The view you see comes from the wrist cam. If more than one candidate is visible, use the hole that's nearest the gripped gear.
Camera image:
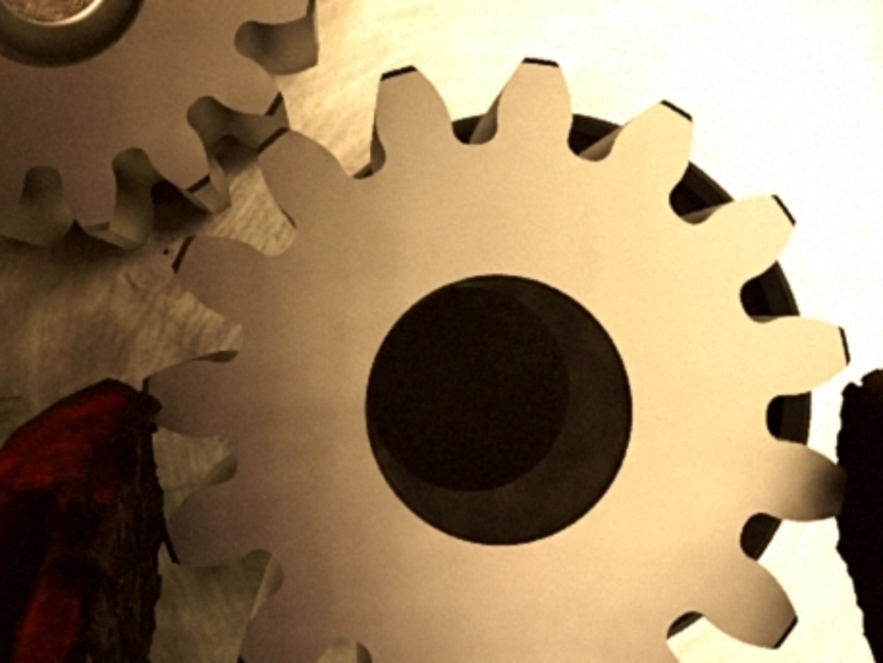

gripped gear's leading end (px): (467, 387)
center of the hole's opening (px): (535, 383)
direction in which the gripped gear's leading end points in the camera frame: [0.01, 0.13, 0.99]

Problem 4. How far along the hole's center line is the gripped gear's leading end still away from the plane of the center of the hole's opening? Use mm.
Unclear when looking along the axis: about 24 to 40 mm. A look from the side would help.
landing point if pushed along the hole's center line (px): (442, 376)
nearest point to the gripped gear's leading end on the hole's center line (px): (583, 396)

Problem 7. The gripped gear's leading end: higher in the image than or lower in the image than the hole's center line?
higher

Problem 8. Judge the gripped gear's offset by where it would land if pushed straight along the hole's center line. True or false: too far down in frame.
False

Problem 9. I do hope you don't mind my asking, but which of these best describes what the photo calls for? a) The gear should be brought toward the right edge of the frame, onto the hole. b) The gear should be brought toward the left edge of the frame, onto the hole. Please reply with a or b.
a
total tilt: 1°
